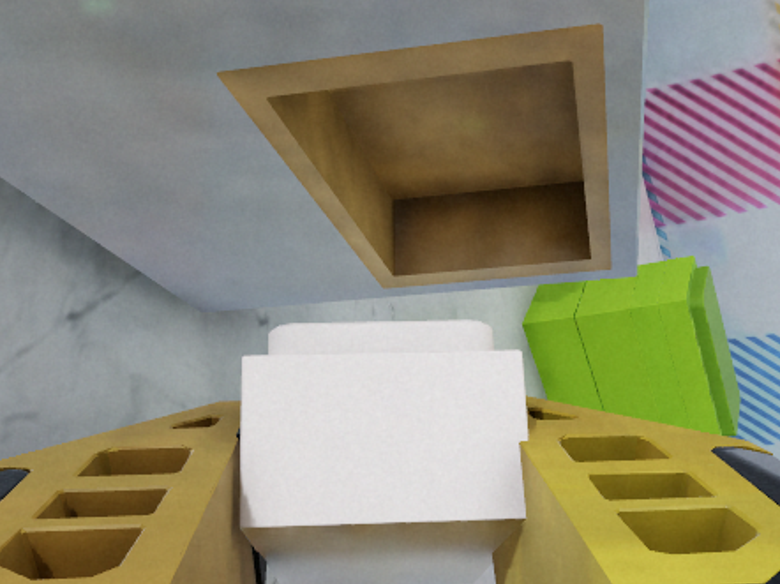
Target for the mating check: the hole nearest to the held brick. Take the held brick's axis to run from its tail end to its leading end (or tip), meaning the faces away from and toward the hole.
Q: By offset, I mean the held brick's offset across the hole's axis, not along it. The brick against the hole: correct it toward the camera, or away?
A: toward the camera
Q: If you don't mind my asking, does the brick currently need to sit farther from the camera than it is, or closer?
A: closer
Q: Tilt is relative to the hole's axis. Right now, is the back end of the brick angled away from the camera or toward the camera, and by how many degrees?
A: Toward the camera, 5 degrees
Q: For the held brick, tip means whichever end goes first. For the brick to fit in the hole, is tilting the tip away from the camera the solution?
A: No
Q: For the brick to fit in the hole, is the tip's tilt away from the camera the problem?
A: Yes
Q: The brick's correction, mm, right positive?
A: 12.5 mm
